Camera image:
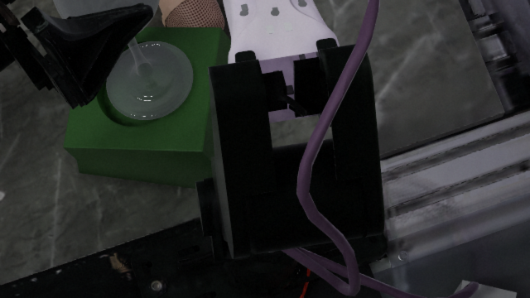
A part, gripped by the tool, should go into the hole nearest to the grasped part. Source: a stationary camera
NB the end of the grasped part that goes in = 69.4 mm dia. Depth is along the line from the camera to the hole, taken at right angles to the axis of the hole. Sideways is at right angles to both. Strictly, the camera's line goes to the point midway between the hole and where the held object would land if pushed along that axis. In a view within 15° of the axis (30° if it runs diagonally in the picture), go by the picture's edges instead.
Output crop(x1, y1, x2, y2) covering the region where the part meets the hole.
crop(30, 0, 270, 240)
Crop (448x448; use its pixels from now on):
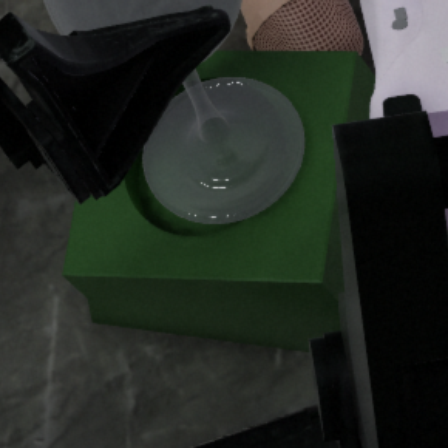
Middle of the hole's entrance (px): (204, 156)
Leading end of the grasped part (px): (224, 152)
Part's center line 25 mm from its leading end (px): (211, 123)
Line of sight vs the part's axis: 32.0°
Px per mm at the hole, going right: 2.4
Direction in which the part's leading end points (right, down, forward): [0.17, 0.45, 0.88]
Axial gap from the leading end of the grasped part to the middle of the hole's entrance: 8.2 mm

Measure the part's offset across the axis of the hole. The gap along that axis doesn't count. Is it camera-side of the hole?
Yes.

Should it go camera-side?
No.

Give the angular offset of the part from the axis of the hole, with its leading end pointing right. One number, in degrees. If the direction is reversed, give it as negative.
-8.5

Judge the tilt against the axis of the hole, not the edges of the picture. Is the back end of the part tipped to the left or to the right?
right

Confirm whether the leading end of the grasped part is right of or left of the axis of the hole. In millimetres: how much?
7.5 mm right

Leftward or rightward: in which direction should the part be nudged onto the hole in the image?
Leftward

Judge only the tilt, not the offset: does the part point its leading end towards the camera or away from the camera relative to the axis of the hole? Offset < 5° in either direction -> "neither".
neither
